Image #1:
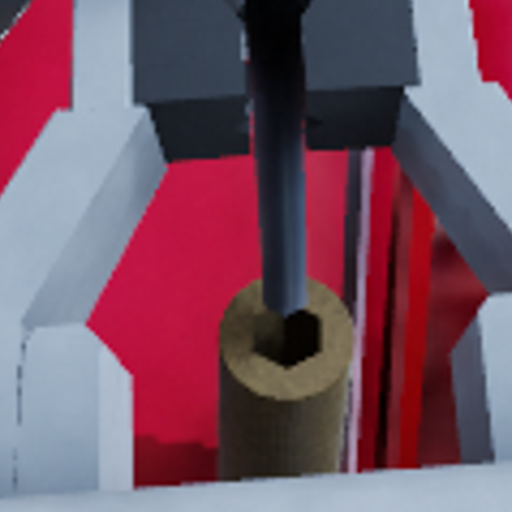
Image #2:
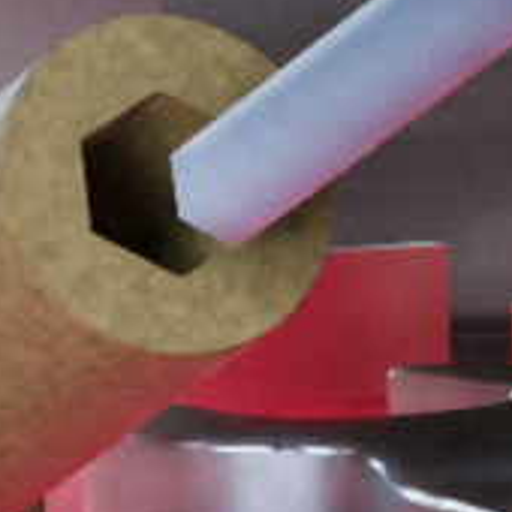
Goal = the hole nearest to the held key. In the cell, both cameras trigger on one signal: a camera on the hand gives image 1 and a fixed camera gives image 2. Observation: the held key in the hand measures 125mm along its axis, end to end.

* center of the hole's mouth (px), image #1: (286, 334)
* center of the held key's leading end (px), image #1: (285, 293)
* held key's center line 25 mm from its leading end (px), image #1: (278, 175)
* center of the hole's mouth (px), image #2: (170, 183)
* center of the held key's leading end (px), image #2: (225, 186)
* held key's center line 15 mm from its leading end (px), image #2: (355, 89)
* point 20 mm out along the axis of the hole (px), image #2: (317, 67)
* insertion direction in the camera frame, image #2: [-0.30, 0.25, 0.92]
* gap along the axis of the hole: 6.1 mm
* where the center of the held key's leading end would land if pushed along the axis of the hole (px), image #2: (181, 220)
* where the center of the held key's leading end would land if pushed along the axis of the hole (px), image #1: (283, 320)
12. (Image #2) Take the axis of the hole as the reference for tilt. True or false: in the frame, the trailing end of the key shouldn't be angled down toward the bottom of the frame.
False
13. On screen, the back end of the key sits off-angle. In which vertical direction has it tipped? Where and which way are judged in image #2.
Up
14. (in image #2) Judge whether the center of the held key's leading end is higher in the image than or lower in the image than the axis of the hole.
lower
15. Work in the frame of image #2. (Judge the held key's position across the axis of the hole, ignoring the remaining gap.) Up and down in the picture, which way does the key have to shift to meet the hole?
Up
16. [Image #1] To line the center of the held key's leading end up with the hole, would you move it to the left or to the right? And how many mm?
right, 0.5 mm
